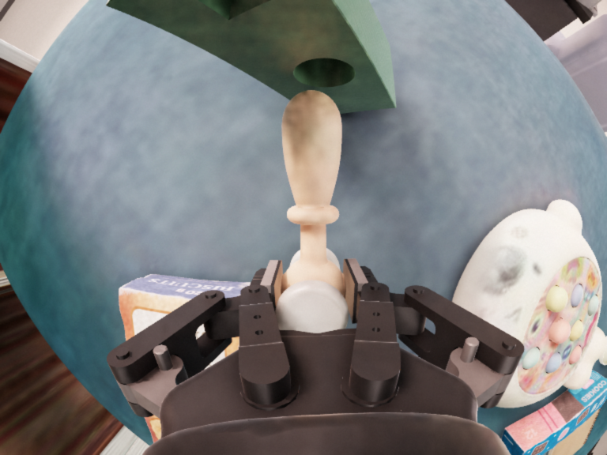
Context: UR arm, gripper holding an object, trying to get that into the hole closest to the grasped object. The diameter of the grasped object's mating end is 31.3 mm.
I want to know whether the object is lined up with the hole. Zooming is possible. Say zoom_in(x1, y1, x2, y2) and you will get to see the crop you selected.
zoom_in(160, 0, 480, 320)
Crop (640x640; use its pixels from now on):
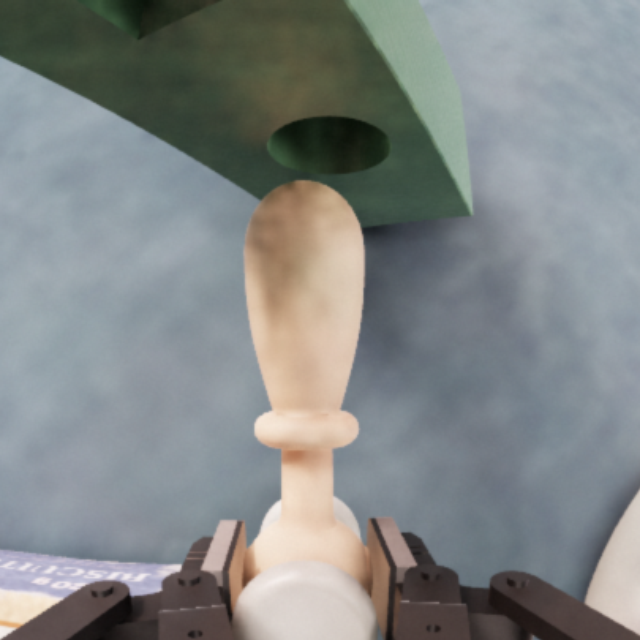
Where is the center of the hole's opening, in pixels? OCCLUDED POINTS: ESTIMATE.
(329, 148)
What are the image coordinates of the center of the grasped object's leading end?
(302, 182)
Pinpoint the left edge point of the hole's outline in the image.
(267, 148)
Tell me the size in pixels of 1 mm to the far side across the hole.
1.8
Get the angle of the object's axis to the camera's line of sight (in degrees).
72
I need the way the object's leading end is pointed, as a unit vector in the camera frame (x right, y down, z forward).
[-0.01, -0.98, -0.19]
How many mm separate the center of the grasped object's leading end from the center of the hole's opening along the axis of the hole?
9.4 mm
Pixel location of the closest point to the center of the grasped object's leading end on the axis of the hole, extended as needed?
(329, 178)
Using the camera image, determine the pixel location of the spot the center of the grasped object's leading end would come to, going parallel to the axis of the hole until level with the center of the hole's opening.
(302, 152)
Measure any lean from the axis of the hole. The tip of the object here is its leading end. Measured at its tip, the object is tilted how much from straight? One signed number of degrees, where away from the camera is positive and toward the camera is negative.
-8°
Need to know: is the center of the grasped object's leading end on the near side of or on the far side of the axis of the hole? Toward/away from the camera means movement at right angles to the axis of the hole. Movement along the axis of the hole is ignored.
Far side
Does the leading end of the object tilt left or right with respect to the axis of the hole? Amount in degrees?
1° left
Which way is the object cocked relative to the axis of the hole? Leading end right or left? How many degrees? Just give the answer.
1° left
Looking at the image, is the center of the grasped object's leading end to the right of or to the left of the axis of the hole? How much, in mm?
7.1 mm left
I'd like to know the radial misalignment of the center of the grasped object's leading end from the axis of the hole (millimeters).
7.7
